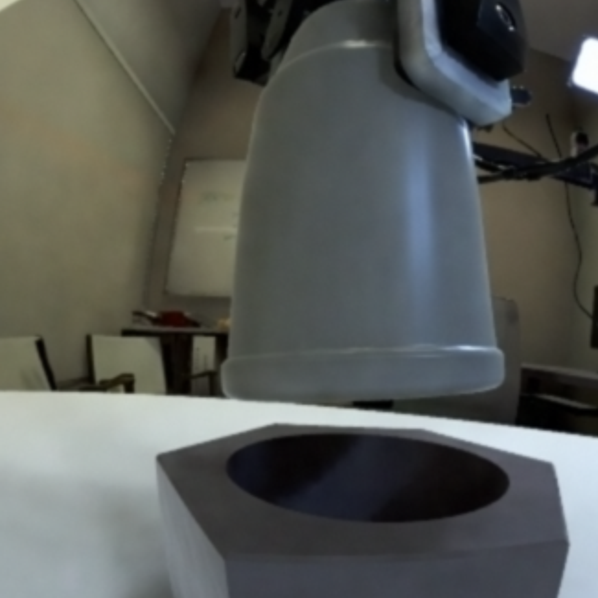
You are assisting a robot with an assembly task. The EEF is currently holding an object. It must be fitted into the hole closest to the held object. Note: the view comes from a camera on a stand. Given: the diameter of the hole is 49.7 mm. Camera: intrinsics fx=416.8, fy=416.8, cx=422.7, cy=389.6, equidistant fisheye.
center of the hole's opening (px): (368, 464)
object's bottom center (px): (363, 390)
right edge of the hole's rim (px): (502, 469)
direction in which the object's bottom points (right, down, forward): [0.03, 1.00, 0.06]
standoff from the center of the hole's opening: 13.5 mm
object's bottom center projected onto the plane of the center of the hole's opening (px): (359, 470)
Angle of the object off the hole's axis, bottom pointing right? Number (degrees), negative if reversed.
6.4
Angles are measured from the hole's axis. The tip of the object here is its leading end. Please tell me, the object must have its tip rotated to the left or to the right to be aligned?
To the left.
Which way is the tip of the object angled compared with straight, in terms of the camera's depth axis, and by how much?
Toward the camera, 3.0°
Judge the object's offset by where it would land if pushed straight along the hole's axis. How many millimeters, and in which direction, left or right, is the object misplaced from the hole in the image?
1.5 mm, left
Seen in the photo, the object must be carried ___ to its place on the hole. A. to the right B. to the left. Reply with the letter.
A
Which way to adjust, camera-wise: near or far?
Far.
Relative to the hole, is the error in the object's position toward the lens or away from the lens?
Toward the lens
